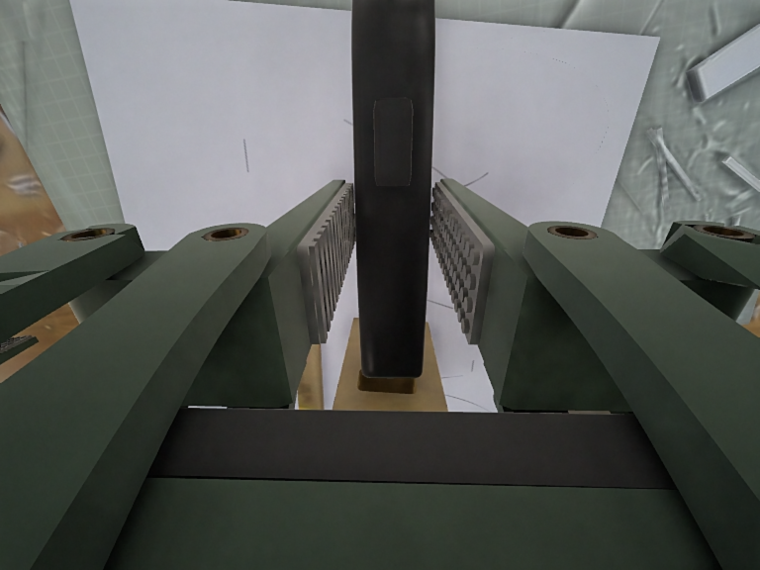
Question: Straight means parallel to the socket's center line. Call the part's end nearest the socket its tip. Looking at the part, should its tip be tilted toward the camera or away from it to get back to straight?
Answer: toward

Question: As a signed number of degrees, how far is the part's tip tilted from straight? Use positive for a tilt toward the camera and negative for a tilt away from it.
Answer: -4.9°

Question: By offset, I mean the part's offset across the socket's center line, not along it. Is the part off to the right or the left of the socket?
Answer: It's off to the right.

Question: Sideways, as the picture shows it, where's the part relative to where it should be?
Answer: Too far right

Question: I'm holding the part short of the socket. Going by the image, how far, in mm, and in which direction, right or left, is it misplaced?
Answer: 1.9 mm, right

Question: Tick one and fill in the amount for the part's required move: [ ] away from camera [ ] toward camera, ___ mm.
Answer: Away from camera, 1.5 mm

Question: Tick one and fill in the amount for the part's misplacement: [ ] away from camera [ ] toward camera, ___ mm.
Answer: Toward camera, 1.5 mm

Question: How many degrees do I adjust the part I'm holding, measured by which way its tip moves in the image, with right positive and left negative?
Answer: -3.5°
